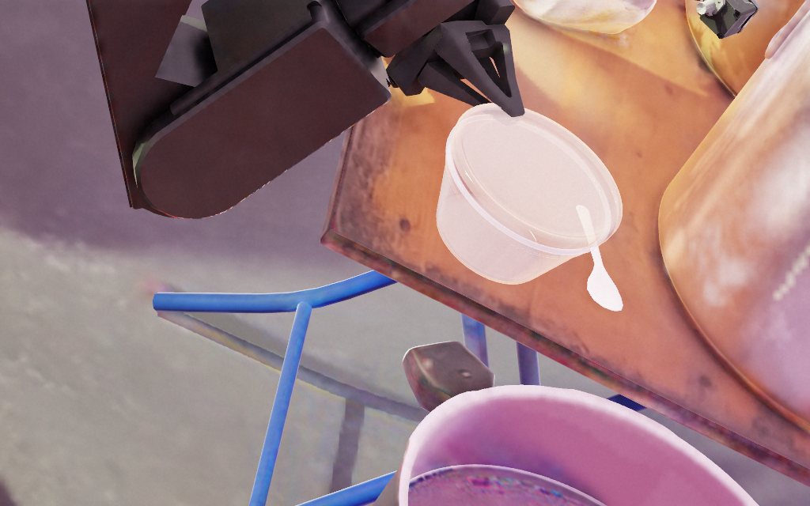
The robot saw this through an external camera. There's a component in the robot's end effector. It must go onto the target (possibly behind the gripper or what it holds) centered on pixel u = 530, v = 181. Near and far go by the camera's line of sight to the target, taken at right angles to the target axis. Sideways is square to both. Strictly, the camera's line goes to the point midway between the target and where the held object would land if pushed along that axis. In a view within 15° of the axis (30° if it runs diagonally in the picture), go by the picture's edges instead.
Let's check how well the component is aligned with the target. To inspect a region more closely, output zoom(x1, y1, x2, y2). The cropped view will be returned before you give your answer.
zoom(380, 50, 660, 330)
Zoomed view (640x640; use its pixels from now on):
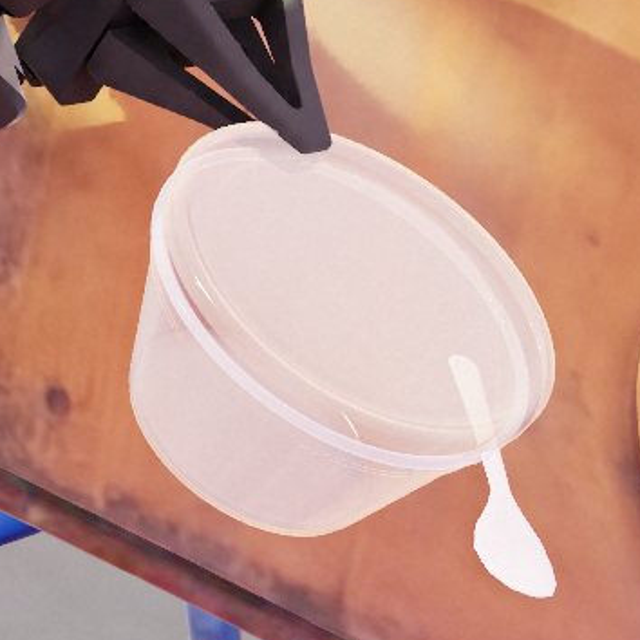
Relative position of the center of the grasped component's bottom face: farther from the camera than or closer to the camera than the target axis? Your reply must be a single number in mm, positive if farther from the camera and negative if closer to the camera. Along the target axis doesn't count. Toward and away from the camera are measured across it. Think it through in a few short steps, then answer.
Leading end at (354, 294), target at (344, 302)
Gap along the axis ≈ 3.3 mm
Pushed straight on, it lands at (349, 301)
Its miss has a component of 3.7 px farther from the camera
Scale that way ≈ 1.7 px/mm
Offset = 3.7 / 1.7 = 2.2 mm
Answer: 2.2
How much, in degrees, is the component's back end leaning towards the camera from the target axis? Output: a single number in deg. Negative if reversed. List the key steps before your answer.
If it were straight, the component would be seen about 56° from end-on
It's seen about 57° from end-on
Its back end leans 57 - 56 = 1° farther from the camera, so its leading end points closer to the camera
Answer: -1
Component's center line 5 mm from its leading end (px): (362, 283)
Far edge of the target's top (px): (413, 208)
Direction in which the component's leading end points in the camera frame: [-0.46, 0.67, 0.59]
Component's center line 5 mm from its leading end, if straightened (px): (362, 283)
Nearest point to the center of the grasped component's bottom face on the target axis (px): (349, 295)
